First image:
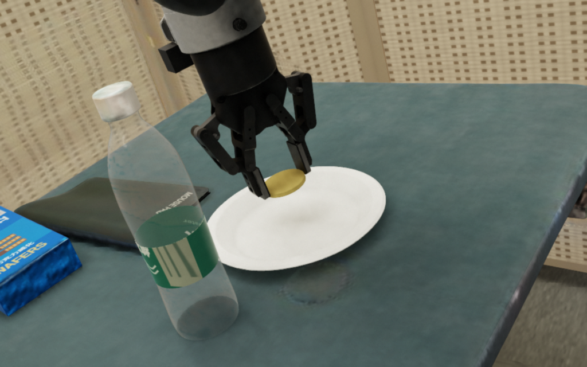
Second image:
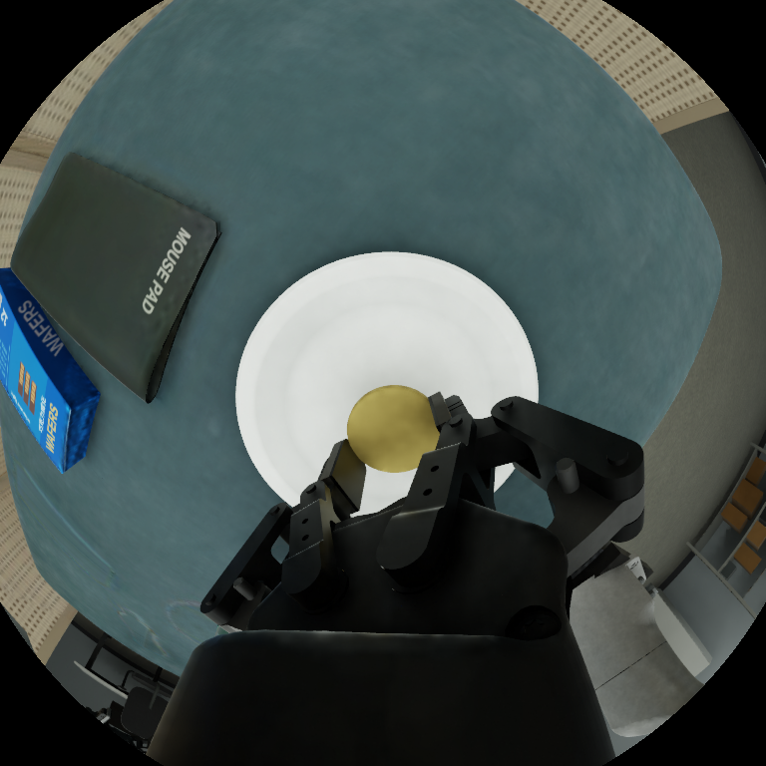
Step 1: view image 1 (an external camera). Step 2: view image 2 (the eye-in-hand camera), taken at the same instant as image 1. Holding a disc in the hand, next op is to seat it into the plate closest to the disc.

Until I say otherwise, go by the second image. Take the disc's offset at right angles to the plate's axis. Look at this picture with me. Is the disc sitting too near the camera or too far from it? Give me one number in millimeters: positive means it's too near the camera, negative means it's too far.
+8.5 mm

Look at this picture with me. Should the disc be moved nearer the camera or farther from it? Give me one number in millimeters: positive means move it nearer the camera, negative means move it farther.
-8.5 mm

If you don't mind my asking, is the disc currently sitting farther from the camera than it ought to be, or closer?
closer

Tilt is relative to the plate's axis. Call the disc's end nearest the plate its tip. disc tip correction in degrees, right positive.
-5.7
